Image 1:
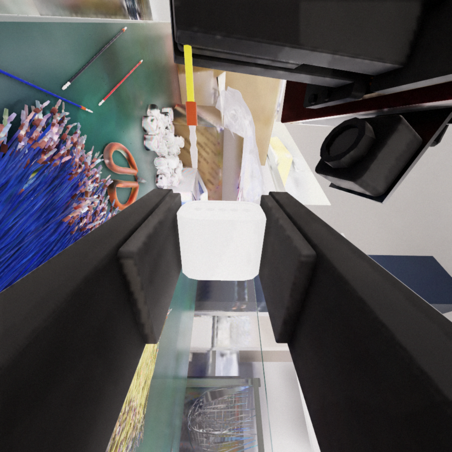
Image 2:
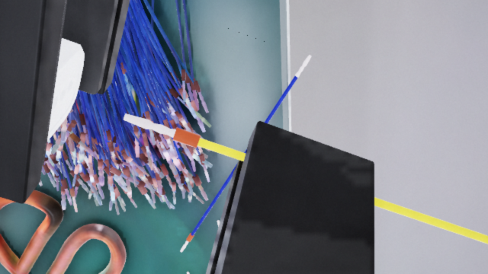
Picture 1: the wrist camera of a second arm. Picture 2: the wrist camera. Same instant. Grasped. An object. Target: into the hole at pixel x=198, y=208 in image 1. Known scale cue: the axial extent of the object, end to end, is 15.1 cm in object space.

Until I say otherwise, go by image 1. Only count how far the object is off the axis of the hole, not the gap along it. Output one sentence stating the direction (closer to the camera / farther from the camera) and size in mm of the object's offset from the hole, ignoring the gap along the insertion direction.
The object is 4 mm farther from the camera.
